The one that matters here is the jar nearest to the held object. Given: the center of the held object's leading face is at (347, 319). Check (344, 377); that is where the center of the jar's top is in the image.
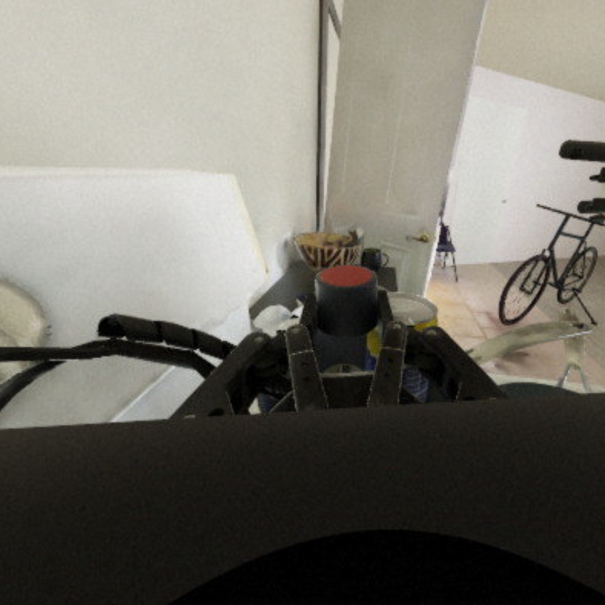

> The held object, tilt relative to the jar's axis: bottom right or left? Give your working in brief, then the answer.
Bottom at (347, 319)
30 mm back along its center line: (346, 280)
If it were straight, that would be at (349, 279)
The difference has a component of 3.0 px left
At about 1.5 px/mm, that's 3.0 / 1.5 = 2.0 mm
Its top leans asin(2.0 / 30) = 4° that way, so its bottom points right
=> right

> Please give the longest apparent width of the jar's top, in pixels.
44 px

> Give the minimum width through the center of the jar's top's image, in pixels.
30 px

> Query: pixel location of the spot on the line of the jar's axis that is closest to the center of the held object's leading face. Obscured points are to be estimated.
(347, 320)

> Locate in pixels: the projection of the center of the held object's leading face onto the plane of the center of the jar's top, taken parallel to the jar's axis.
(344, 376)
